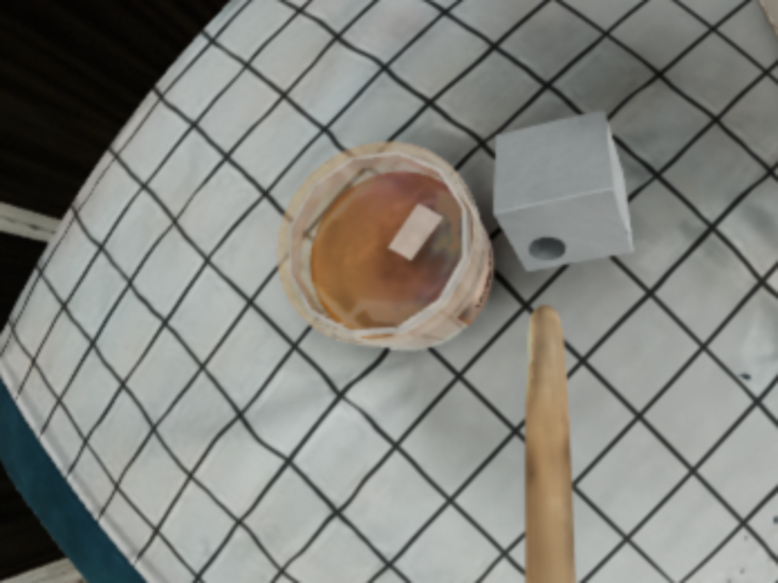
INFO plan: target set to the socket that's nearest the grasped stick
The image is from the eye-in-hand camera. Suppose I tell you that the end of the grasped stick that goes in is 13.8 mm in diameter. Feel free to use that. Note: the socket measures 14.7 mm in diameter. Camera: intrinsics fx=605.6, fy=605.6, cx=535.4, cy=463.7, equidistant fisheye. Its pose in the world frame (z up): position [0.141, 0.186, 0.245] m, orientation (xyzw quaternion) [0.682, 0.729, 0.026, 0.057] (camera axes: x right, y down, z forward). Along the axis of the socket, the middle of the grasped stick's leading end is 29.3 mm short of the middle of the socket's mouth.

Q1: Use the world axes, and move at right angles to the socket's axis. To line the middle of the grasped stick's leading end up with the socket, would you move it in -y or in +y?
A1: +y

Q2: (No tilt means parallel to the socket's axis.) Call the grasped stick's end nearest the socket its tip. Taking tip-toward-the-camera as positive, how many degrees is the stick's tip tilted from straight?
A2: -1.9 degrees

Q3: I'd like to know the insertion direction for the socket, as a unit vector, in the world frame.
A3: [-0.90, -0.09, -0.43]

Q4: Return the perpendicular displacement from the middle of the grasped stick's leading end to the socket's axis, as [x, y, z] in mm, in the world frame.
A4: [0.2, 1.5, -0.8]

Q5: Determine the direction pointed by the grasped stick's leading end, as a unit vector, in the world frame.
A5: [-0.88, -0.09, -0.46]

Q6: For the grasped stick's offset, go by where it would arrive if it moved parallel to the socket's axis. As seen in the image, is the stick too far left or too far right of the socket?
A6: Too far left

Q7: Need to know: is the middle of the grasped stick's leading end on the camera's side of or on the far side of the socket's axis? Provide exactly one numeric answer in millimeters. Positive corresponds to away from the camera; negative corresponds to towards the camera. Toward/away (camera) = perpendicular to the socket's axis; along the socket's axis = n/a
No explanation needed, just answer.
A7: -0.8

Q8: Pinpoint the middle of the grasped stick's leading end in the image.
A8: (544, 309)

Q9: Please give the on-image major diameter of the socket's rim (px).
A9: 38 px

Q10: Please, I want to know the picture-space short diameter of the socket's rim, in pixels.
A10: 23 px

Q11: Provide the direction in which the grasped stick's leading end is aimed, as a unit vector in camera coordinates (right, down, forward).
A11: [-0.01, -0.94, 0.35]

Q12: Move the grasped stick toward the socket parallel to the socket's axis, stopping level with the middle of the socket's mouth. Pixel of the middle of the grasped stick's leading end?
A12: (543, 247)

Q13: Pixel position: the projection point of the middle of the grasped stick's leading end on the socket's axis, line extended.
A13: (548, 310)

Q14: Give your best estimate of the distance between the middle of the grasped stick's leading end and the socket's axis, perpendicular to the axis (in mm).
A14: 1.7 mm
